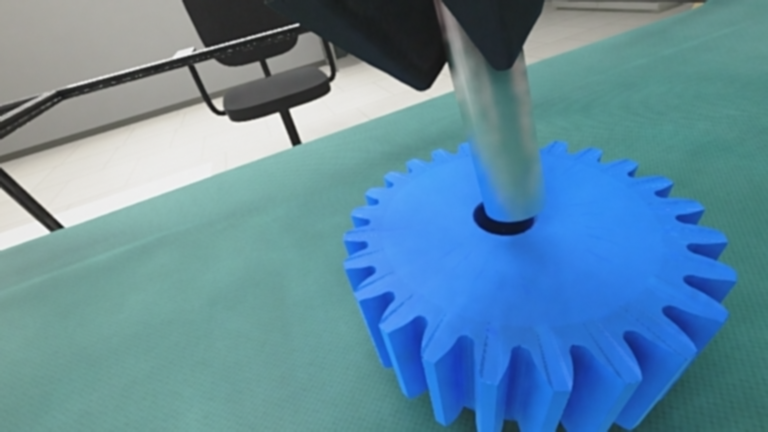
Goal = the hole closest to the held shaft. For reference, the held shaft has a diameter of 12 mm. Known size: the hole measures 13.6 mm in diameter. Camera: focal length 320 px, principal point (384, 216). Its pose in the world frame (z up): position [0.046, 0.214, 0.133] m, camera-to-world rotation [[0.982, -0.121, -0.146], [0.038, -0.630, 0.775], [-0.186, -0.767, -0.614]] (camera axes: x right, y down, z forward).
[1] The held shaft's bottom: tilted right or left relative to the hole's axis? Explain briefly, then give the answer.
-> Bottom at (515, 206)
20 mm back along its center line: (496, 114)
If it were straight, that would be at (523, 114)
The difference has a component of 27.5 px left
At about 6.09 px/mm, that's 27.5 / 6.09 = 4.5 mm
Its tail end leans asin(4.5 / 20) = 13° that way, so its bottom points right
Answer: right

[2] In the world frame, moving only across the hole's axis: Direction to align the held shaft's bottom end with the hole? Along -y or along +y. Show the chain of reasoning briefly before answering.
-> Move right ≈ -2.3 mm, along [0.96, -0.29, 0.00]
Move farther from the camera ≈ 7.3 mm, along [0.29, 0.96, 0.00]
y: -2.3 × -0.29 + 7.3 × 0.96 = 7.7 mm
Answer: +y

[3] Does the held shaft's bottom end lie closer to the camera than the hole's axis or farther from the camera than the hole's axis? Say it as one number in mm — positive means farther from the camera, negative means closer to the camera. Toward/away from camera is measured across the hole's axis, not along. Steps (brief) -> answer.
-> Bottom at (515, 206), hole at (503, 215)
Gap along the axis ≈ 8.4 mm
Pushed straight in, it lands at (512, 236)
Its miss has a component of 20.5 px closer to the camera
Scale that way ≈ 2.82 px/mm
Offset = 20.5 / 2.82 = 7.3 mm
Answer: -7.3

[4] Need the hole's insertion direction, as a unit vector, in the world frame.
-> [0.00, 0.00, -1.00]

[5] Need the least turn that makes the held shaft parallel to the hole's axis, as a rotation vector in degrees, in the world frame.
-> [10, 11, 0]

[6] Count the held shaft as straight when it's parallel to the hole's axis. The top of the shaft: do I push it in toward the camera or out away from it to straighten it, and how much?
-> In toward the camera, 7 degrees

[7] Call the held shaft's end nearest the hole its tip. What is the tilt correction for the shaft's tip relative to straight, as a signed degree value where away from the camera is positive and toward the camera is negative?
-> +7°

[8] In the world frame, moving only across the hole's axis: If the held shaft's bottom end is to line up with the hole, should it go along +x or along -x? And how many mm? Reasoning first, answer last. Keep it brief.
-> Move right ≈ -2.3 mm, along [0.96, -0.29, 0.00]
Move farther from the camera ≈ 7.3 mm, along [0.29, 0.96, 0.00]
x: -2.3 × 0.96 + 7.3 × 0.29 = -0.1 mm
Answer: -x, 0.1 mm

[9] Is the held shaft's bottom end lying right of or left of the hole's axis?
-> right

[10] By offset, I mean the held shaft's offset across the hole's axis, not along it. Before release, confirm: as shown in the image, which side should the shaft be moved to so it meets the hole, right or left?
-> Left

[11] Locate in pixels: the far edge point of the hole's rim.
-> (505, 198)

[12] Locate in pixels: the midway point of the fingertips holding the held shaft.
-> (481, 46)

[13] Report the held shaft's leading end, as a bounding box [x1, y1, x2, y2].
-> [485, 192, 547, 223]

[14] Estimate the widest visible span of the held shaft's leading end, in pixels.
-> 62 px

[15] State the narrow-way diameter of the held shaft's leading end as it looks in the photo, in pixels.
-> 29 px

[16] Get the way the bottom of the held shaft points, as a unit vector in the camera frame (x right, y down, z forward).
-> [0.35, 0.83, 0.43]

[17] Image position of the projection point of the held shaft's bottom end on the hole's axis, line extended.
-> (505, 186)
